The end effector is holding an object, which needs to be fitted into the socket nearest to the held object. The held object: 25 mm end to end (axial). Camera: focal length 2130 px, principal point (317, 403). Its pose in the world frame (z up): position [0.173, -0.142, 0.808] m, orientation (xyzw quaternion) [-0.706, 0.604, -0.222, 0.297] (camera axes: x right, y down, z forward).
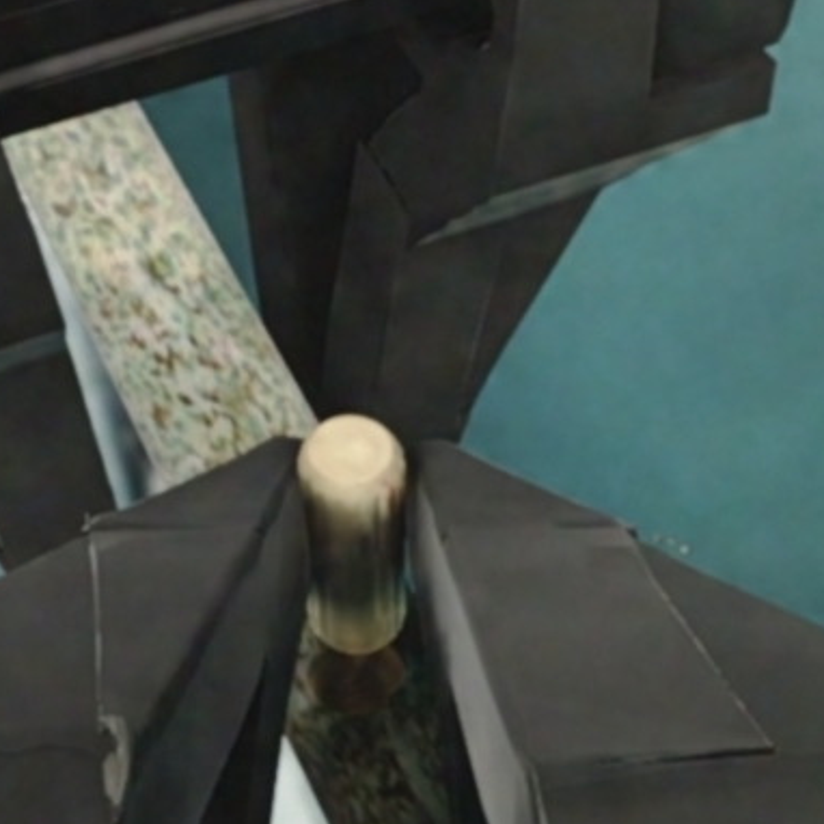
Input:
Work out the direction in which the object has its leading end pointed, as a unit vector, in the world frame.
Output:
[0.10, 0.03, -0.99]
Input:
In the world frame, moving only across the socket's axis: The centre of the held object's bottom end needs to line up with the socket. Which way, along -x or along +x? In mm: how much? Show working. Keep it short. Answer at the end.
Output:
Move right ≈ -0.1 mm, along [0.20, -0.98, 0.00]
Move farther from the camera ≈ -3.1 mm, along [0.98, 0.20, 0.00]
x: -0.1 × 0.2 + -3.1 × 0.98 = -3.1 mm
Final answer: 3.1 mm -x
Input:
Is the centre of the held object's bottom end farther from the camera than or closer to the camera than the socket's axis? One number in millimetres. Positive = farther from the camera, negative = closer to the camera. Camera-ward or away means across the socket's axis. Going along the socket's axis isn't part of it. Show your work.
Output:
Leading end at (356, 623), socket at (357, 673)
Gap along the axis ≈ 2.7 mm
Pushed straight in, it lands at (357, 643)
Its miss has a component of 30.3 px farther from the camera
Scale that way ≈ 9.71 px/mm
Offset = 30.3 / 9.71 = 3.1 mm
Final answer: 3.1
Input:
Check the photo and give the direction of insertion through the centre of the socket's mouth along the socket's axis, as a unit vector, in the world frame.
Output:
[0.00, 0.00, -1.00]
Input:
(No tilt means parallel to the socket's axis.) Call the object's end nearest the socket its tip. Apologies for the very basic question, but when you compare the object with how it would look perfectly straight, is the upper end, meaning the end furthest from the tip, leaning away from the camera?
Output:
No
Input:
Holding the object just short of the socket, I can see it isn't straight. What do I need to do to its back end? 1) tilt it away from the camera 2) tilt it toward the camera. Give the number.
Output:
1
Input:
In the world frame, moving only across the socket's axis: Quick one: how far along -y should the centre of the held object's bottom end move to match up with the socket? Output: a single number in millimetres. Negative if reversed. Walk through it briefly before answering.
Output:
Move right ≈ -0.1 mm, along [0.20, -0.98, 0.00]
Move farther from the camera ≈ -3.1 mm, along [0.98, 0.20, 0.00]
y: -0.1 × -0.98 + -3.1 × 0.2 = -0.5 mm
Final answer: 0.5
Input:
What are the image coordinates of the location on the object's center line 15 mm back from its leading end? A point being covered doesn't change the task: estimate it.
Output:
(353, 520)
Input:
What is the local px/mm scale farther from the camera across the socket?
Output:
9.8
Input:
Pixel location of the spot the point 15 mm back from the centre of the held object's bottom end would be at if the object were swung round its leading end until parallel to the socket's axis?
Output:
(350, 505)
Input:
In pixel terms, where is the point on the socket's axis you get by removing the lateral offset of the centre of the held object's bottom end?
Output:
(356, 653)
